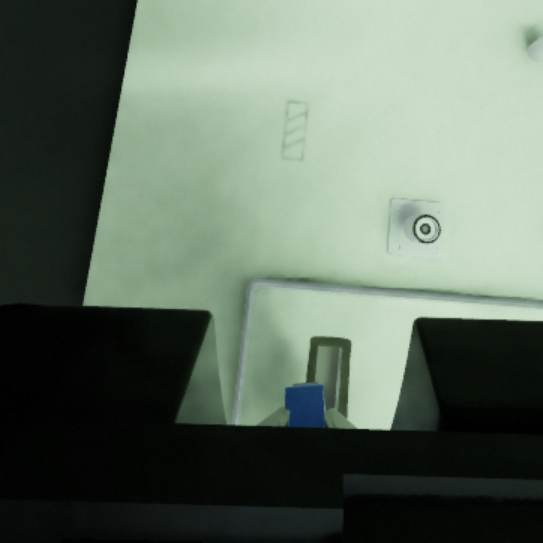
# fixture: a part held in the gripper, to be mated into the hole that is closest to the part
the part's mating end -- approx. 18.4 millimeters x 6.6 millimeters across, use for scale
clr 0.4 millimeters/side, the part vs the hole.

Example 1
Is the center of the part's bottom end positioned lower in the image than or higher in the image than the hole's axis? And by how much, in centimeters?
Lower, 0.56 cm
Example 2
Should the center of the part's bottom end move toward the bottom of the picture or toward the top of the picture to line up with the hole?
Up
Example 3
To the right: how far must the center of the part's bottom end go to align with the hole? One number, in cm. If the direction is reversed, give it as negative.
+0.63
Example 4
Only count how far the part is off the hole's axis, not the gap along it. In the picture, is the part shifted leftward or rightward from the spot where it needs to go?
It's shifted leftward.
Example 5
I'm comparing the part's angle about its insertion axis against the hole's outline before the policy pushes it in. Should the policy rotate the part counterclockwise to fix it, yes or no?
No.
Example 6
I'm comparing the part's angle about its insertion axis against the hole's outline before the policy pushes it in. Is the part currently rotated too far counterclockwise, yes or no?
Yes.
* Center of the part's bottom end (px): [307, 421]
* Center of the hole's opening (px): [327, 383]
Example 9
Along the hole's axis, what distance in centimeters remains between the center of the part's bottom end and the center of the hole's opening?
Can't tell exactly from nearly end-on: about 0.00 to 2.00 cm. A side view would help.
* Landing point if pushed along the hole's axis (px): [305, 405]
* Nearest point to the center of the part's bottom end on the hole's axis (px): [331, 397]
